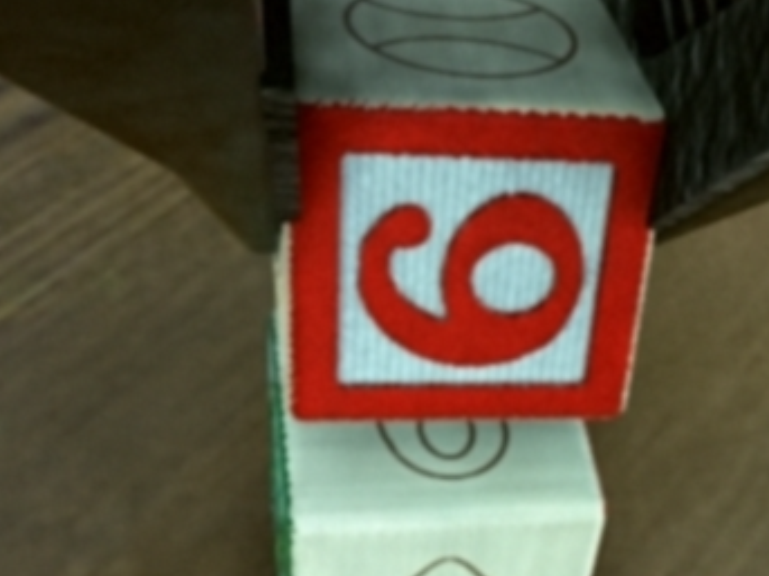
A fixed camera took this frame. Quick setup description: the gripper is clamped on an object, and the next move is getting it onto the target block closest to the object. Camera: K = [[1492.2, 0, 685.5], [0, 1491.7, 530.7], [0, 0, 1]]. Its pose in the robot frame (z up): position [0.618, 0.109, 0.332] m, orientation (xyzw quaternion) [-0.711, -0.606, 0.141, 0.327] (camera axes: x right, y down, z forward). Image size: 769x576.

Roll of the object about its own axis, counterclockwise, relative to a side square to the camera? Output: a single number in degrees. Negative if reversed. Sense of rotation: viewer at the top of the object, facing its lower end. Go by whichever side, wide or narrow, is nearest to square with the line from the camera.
+9
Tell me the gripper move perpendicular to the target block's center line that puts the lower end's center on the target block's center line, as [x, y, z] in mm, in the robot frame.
[1.7, -0.3, 0.0]
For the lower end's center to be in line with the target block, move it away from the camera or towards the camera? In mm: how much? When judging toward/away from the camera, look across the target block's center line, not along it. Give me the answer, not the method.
Towards, 2 mm
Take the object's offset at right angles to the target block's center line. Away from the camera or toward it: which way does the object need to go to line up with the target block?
toward
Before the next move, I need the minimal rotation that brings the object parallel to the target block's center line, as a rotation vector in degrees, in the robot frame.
[1, 10, 0]
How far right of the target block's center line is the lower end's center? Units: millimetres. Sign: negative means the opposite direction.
0
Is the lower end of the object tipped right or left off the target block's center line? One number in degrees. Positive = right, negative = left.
+1
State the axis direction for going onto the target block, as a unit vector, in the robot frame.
[0.00, 0.00, -1.00]
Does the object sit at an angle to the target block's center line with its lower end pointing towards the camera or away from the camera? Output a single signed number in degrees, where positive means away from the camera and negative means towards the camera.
-10
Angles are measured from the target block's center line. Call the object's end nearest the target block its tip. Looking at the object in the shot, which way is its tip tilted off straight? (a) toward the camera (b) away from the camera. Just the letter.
a
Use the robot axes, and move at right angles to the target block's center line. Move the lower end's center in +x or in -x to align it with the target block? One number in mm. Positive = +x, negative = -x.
+2
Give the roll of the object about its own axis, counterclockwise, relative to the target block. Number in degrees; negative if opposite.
-1
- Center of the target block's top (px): (434, 401)
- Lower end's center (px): (441, 335)
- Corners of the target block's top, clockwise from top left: (268, 299), (556, 298), (611, 510), (287, 526)
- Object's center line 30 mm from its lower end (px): (462, 31)
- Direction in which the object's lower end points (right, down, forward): [-0.16, 0.77, 0.62]
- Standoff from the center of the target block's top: 7 mm
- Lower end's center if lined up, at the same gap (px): (439, 347)
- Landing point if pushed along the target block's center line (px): (435, 389)
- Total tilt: 10 deg
